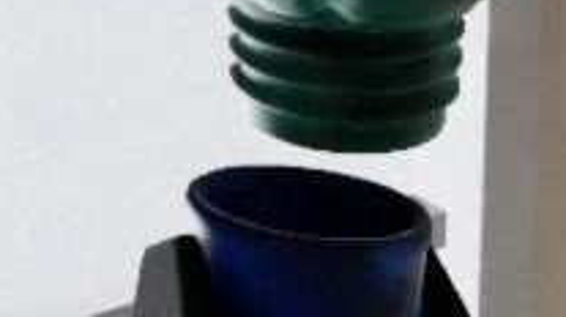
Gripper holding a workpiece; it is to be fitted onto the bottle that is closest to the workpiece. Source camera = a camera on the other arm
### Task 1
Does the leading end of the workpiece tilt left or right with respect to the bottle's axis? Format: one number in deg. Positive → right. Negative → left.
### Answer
+3
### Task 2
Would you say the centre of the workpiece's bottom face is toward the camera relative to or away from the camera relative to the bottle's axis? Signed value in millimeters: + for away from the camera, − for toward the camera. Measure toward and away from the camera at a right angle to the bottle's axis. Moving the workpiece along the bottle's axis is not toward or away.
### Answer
+7
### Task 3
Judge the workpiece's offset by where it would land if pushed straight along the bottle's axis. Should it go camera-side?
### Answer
Yes.
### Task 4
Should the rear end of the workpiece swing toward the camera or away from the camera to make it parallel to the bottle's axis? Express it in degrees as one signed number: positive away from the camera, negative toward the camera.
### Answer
+8
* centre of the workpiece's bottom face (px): [307, 200]
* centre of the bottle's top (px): [342, 114]
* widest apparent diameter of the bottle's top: 206 px
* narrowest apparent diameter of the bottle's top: 76 px
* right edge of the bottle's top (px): [446, 121]
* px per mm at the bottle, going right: 7.6
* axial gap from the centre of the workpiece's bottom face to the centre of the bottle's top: 16 mm
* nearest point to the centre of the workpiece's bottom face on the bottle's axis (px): [339, 226]
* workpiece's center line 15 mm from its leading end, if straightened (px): [305, 299]
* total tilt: 8°
